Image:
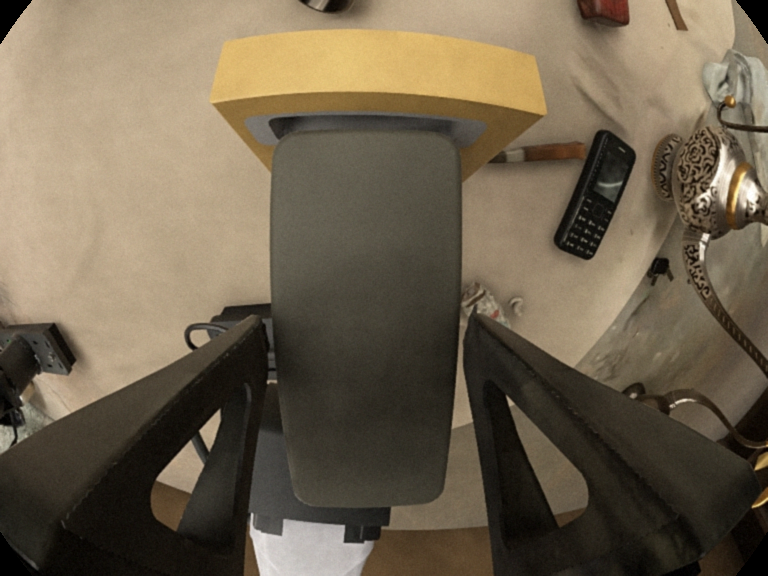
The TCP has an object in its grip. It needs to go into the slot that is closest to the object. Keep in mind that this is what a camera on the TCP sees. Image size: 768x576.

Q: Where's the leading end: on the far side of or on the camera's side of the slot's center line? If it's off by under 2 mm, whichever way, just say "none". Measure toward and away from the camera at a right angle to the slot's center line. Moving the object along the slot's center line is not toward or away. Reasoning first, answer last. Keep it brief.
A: Leading end at [367, 133], slot at [366, 128]
Gap along the axis ≈ 4.1 mm
Pushed straight in, it lands at [367, 121]
Its miss has a component of 6.7 px towards the camera
Scale that way ≈ 1.43 px/mm
Offset = 6.7 / 1.43 = 4.7 mm
Answer: camera's side
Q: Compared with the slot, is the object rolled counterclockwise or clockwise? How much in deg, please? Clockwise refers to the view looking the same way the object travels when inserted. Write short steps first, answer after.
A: Across its leading end, its midline runs from [287, 136] to [445, 137]
Matched to the slot, that would run from [287, 135] to [445, 138]
So it's rolled about 1° counterclockwise
Answer: counterclockwise, 1°
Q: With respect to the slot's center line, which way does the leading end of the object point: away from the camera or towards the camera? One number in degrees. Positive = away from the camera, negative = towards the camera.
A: -4
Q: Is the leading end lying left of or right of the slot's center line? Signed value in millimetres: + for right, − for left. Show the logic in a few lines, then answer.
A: Leading end at [367, 133], slot at [366, 128]
Gap along the axis ≈ 4.1 mm
Pushed straight in, it lands at [367, 121]
Its miss has a component of 1.0 px right
Scale that way ≈ 3.28 px/mm
Offset = 1.0 / 3.28 = 0.3 mm
Answer: 0.3
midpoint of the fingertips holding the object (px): [366, 333]
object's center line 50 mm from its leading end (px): [365, 303]
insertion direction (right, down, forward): [0.00, -1.00, -0.05]
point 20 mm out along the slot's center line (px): [365, 188]
